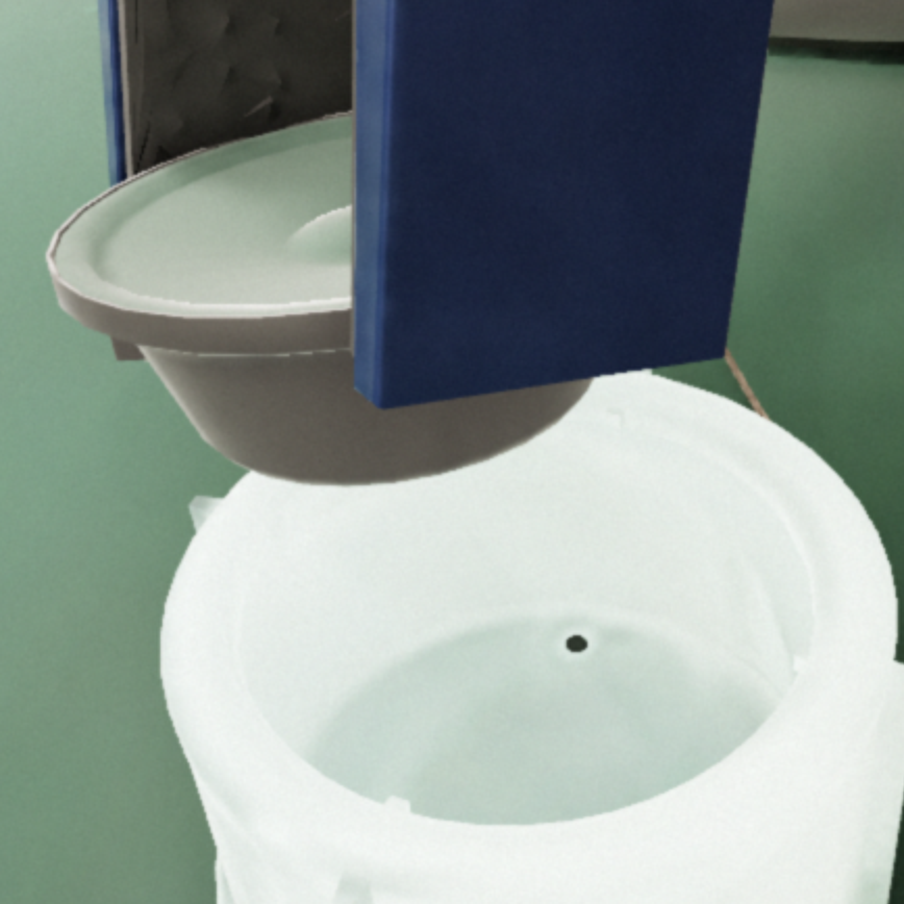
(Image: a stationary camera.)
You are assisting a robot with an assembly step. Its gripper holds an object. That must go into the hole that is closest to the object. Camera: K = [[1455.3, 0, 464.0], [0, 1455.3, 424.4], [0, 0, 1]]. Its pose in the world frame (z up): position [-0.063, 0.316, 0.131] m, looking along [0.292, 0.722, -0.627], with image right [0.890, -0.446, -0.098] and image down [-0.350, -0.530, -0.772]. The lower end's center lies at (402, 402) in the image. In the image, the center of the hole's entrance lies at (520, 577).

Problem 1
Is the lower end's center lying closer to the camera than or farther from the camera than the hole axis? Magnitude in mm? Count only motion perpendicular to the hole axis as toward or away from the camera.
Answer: farther, 11.2 mm

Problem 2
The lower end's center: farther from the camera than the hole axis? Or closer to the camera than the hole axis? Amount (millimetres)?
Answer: farther, 11.2 mm

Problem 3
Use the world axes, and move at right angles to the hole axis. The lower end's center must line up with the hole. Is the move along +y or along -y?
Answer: -y

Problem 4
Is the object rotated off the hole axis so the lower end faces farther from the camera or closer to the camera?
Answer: closer

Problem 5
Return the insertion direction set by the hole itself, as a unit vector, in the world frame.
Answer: [0.00, 0.00, -1.00]

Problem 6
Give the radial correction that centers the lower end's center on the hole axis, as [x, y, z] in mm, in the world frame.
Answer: [3.4, -13.4, 0.0]

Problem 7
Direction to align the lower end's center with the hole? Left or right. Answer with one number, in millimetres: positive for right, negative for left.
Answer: +8.1
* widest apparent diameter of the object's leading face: 384 px
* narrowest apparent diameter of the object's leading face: 166 px
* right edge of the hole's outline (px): (807, 539)
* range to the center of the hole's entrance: 12.6 cm
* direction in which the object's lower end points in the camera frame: [0.14, 0.88, 0.45]

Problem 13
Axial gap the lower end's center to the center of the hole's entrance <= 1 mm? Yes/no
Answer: no
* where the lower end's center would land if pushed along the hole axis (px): (419, 504)
